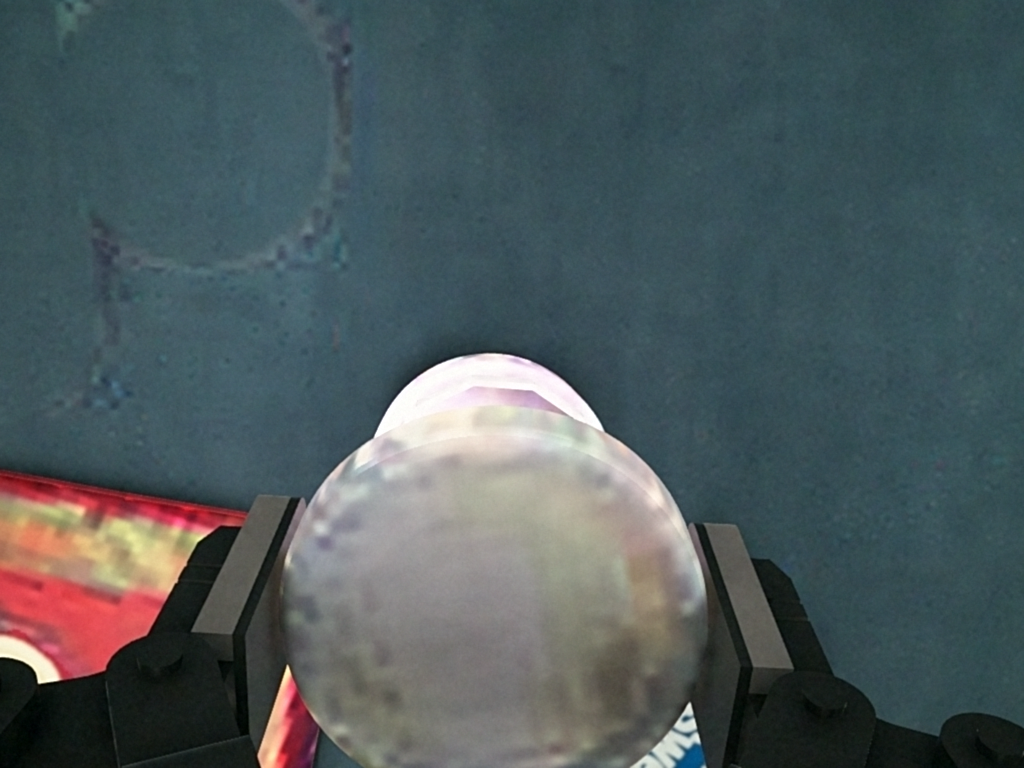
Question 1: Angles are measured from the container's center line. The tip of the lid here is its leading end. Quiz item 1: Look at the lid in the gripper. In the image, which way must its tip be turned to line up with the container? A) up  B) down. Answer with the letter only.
B
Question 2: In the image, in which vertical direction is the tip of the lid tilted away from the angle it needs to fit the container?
Up
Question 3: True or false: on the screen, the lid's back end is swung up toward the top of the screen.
False
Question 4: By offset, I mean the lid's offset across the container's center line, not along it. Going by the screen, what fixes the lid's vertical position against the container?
Bring it lower
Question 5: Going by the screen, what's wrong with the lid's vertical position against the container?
It's high
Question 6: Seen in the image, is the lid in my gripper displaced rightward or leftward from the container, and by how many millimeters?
Leftward, 3.7 mm
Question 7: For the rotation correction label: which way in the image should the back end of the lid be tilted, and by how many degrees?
Right, 4°
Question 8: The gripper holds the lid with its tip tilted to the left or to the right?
The tip is tilted to the right.
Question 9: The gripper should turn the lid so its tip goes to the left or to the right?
So the tip goes to the left.
